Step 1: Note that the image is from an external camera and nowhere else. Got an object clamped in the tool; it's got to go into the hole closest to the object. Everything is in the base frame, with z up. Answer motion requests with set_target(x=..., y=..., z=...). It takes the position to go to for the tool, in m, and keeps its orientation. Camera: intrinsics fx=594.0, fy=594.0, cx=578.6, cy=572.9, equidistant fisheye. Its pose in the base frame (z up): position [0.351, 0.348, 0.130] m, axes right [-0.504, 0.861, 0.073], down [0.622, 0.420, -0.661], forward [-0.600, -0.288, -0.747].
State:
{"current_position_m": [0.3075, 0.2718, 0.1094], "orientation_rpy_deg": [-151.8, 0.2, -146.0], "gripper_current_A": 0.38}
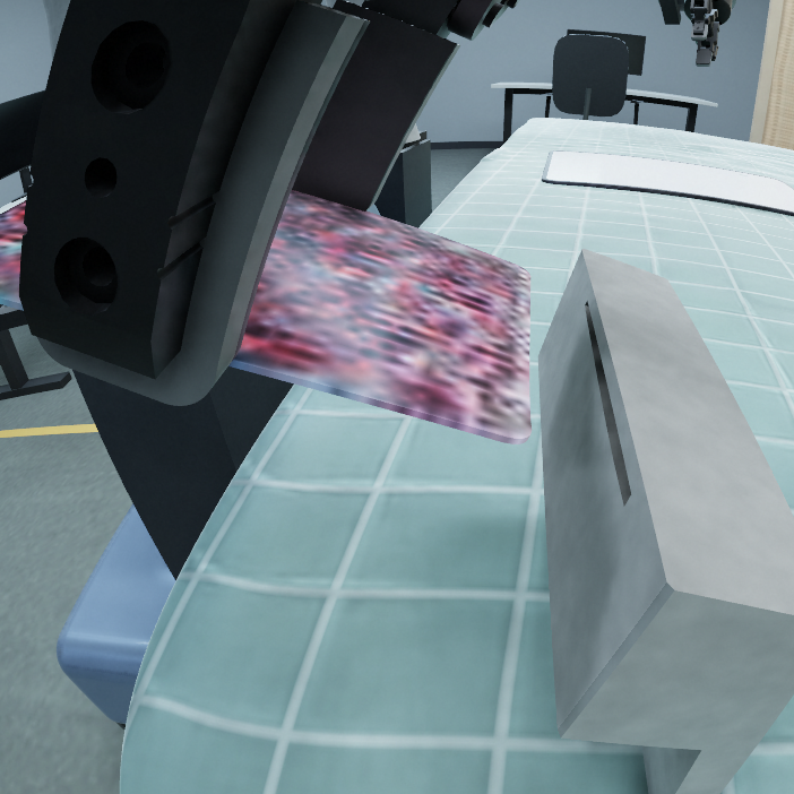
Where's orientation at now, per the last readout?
[-151.8, 0.2, -146.0]

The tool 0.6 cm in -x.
set_target(x=0.3015, y=0.2718, z=0.1094)
